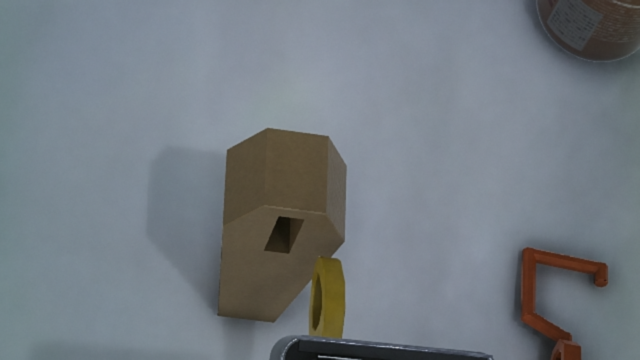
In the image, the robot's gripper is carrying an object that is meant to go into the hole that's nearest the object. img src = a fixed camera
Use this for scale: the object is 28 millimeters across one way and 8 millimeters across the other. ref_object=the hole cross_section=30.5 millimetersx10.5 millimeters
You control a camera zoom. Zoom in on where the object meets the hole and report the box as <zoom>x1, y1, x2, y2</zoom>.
<zoom>210, 150, 420, 360</zoom>
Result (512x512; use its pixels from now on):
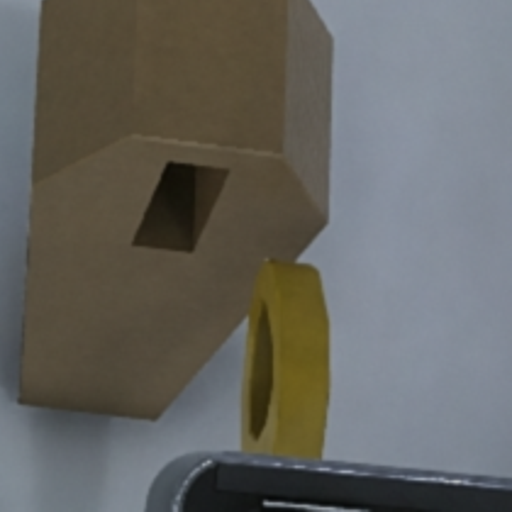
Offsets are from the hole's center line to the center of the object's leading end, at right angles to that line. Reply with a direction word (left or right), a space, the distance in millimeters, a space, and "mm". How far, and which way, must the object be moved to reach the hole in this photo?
left 17.4 mm
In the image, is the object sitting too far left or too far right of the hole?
Right
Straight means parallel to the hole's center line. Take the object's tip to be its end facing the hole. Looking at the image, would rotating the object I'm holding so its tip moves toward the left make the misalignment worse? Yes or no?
Yes
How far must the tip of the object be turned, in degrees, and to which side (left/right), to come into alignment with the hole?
1.6 degrees, right
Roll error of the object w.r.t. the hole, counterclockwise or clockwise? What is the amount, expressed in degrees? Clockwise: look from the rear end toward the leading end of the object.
1.4 degrees clockwise
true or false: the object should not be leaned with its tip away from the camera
true
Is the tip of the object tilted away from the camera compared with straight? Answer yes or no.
yes
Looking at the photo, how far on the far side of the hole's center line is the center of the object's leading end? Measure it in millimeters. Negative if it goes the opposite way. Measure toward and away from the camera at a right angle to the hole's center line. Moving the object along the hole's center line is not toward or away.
2.0
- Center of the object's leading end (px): [284, 270]
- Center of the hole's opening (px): [180, 207]
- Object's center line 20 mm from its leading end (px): [284, 377]
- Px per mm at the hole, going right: 6.1
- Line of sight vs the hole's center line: 62.2 degrees
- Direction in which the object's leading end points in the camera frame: [0.00, -0.84, 0.54]
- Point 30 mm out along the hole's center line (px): [173, 372]
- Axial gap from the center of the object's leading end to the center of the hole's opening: 9.8 mm
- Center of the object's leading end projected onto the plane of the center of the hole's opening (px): [285, 217]
